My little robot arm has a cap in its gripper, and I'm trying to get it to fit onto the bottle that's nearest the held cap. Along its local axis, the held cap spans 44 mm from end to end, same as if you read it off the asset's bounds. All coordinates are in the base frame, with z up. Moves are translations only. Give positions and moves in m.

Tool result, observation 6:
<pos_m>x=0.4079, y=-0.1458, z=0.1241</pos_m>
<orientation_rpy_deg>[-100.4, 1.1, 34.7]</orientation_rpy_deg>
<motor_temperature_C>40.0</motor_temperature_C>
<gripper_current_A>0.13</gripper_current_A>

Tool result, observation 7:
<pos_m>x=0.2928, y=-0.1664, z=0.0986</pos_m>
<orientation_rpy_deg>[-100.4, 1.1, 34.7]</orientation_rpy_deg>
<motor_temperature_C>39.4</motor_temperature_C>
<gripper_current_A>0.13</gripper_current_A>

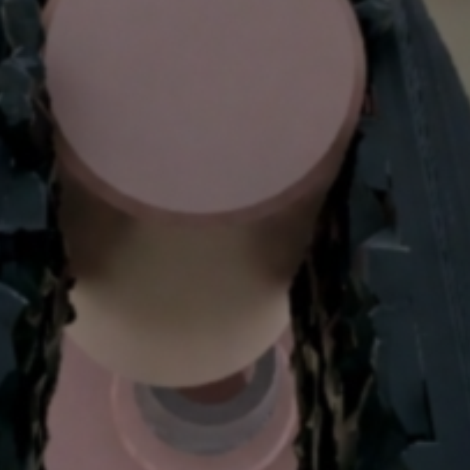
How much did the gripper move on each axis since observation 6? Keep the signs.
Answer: x=-0.1151, y=-0.0206, z=-0.0255

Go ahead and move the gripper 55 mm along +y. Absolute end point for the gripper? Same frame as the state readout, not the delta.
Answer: x=0.2928, y=-0.1114, z=0.0986
